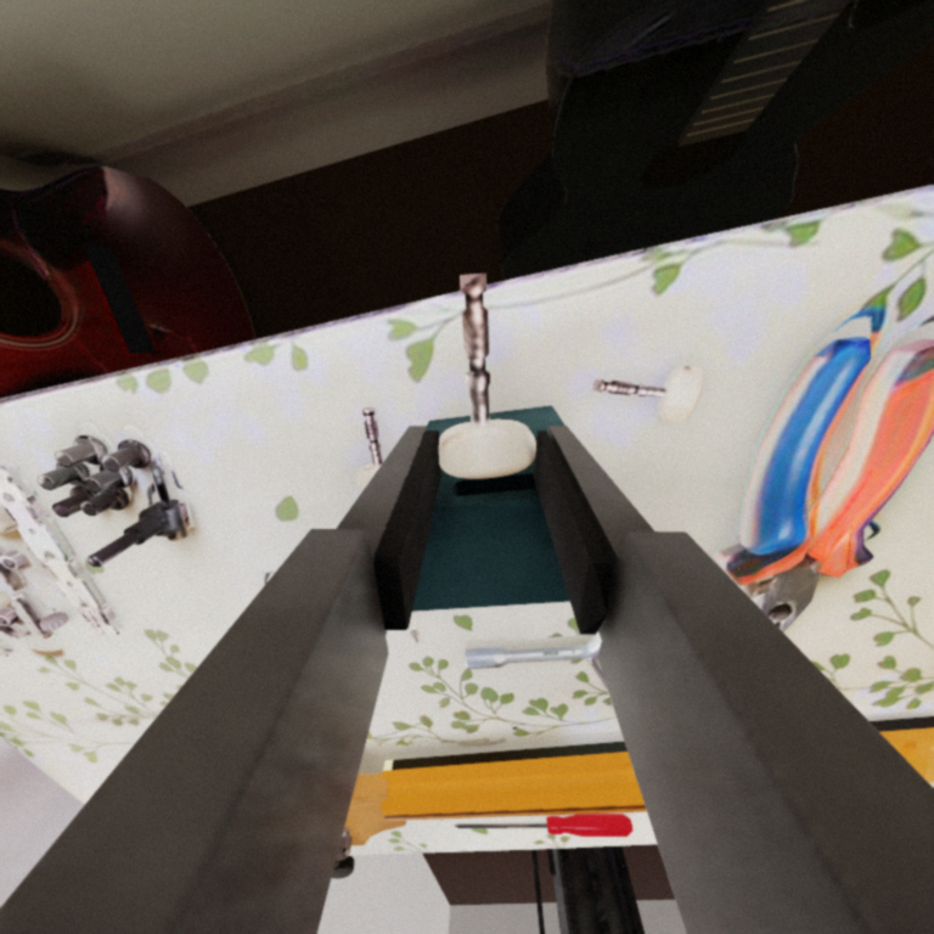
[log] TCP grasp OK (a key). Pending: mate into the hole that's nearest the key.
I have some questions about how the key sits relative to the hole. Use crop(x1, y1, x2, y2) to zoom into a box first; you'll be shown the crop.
crop(360, 130, 760, 530)
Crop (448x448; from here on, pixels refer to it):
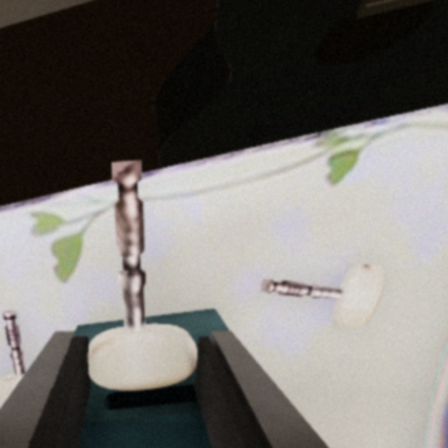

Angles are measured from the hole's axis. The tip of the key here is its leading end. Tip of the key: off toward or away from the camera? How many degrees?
Away, 5°

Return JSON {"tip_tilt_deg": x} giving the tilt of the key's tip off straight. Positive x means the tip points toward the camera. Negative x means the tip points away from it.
{"tip_tilt_deg": -5}

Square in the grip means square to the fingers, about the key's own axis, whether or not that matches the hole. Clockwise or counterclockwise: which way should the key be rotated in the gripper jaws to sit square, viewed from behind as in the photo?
Clockwise

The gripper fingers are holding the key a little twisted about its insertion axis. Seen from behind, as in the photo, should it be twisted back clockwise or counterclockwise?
Clockwise

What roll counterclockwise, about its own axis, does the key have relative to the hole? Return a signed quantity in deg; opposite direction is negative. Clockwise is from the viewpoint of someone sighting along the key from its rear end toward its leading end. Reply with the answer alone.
7
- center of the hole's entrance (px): (160,395)
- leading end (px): (143,384)
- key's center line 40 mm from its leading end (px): (132,186)
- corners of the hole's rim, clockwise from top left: (106,393), (215,382), (222,398), (102,410)
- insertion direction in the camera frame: [0.14, 0.91, 0.39]
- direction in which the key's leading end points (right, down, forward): [0.08, 0.88, 0.47]
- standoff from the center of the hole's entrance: 2.9 mm
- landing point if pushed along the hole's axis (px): (145,396)
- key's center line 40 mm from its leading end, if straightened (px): (117,188)
